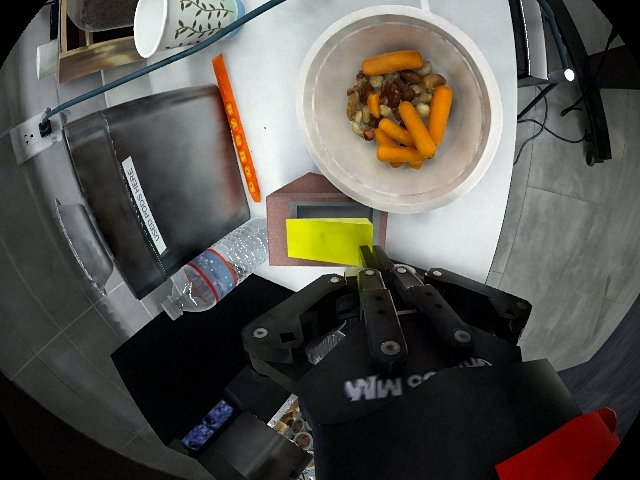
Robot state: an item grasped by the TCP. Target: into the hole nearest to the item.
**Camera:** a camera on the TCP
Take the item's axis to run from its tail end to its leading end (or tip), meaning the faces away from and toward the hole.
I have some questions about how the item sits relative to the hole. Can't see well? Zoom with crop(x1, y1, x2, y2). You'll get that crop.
crop(230, 150, 410, 330)
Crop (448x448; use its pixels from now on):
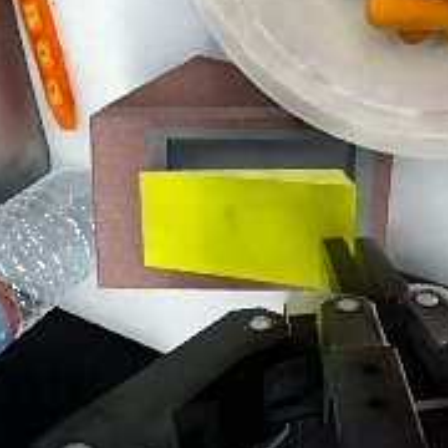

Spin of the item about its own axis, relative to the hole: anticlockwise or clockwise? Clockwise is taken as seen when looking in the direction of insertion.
anticlockwise

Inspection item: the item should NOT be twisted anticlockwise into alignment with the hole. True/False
True

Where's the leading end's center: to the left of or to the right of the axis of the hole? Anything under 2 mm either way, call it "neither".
left

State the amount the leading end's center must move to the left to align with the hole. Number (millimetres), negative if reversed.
-8.2

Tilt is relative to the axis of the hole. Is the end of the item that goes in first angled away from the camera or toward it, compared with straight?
away

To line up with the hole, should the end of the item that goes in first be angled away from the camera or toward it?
toward
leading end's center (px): (241, 217)
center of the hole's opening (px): (261, 189)
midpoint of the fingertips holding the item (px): (344, 270)
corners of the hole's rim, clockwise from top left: (167, 138), (357, 141), (350, 237), (168, 236)

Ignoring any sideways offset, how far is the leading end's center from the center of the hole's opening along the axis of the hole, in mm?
Unclear at this size: about 17 to 40 mm. A closer look would settle it.
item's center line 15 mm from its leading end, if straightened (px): (242, 233)
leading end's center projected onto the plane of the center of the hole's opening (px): (238, 190)
